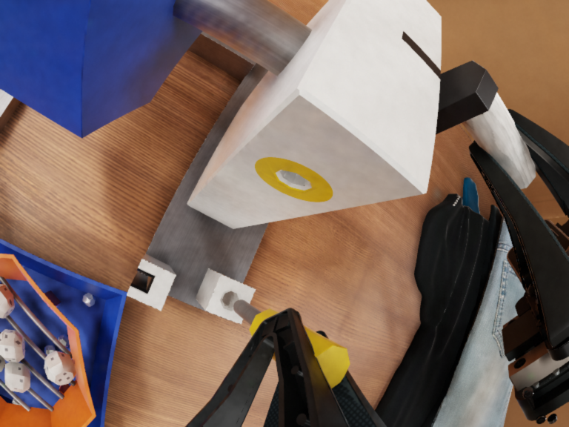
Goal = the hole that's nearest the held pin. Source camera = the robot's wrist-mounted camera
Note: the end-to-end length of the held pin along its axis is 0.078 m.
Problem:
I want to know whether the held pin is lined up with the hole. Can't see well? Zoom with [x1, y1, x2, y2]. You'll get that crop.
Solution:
[170, 260, 270, 360]
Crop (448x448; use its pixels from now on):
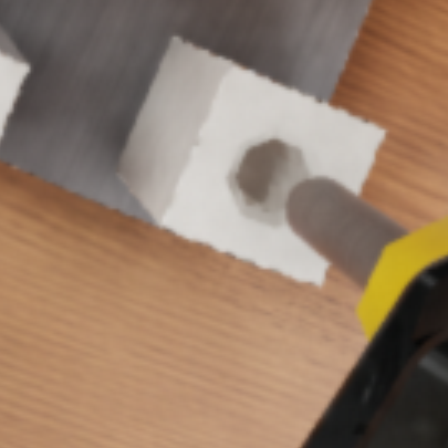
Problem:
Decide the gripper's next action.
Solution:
Swing the held pin's back end 4° left and 5° toward the top of the picture, pivoting on its leading end. Move the held pin 1.7 mm right and 1.1 mm toward the bottom of the picture. Then push it straight in.
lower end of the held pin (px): (302, 197)
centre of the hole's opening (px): (276, 178)
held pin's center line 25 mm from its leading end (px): (390, 264)
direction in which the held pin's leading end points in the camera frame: [-0.50, 0.01, 0.87]
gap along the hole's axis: 17.7 mm
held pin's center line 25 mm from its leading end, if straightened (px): (375, 245)
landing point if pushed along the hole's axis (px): (263, 170)
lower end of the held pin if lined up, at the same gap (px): (316, 205)
